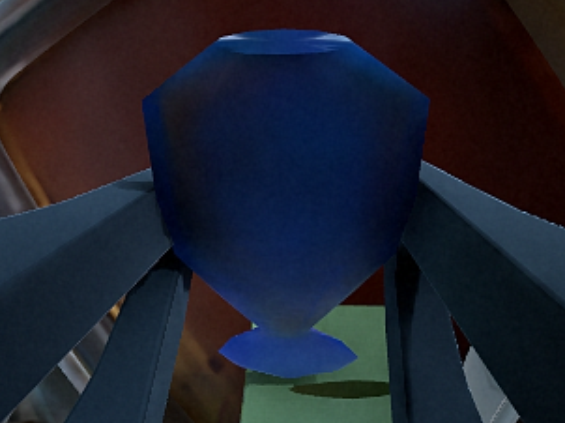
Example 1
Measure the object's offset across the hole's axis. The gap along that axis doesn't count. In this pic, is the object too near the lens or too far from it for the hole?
Too far
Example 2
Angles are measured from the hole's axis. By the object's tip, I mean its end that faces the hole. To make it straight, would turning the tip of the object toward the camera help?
Yes
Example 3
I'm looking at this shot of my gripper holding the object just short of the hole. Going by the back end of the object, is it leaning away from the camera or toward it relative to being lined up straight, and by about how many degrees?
Toward the camera, 9°
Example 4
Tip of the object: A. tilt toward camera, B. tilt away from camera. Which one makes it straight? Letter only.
A
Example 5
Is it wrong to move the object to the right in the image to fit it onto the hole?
No
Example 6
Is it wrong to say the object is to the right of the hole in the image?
Yes
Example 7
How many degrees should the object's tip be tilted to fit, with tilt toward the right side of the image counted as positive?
2°
